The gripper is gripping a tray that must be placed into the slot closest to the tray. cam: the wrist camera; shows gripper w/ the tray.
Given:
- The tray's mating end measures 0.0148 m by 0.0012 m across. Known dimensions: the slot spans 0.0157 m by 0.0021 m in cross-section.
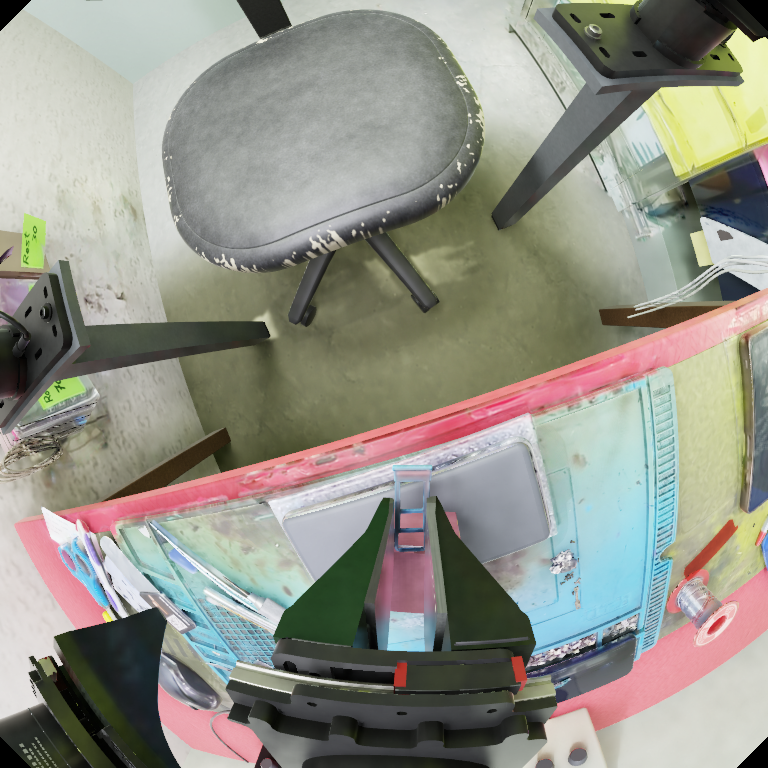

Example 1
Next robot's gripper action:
Swing the tray's tail end 4° right and 3° closer to the camera, pivoting on its leading end. Roll it 2° clockwise, as seen from its tail end. Move the tray 1.3 mm right and 7.6 mm farther from the camera. Then guide it straight in.
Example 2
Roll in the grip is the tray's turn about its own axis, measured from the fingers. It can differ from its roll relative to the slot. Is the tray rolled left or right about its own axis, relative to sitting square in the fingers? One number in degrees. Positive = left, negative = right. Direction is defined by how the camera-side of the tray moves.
-2
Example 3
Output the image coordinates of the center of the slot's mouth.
[413, 547]
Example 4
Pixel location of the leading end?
[410, 551]
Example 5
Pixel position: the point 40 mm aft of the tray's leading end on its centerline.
[412, 470]
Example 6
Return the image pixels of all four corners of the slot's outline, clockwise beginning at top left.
[397, 544], [430, 546], [430, 549], [397, 547]
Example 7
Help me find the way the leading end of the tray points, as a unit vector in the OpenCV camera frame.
[0.01, 0.99, 0.11]
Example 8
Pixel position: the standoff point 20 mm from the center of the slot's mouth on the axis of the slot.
[417, 511]
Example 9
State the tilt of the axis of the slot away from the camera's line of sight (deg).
55°
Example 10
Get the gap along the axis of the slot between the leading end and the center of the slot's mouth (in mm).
2.9 mm
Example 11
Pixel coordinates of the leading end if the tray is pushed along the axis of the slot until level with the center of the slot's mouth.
[410, 556]
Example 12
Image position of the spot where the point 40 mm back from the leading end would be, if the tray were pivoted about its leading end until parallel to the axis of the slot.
[418, 472]
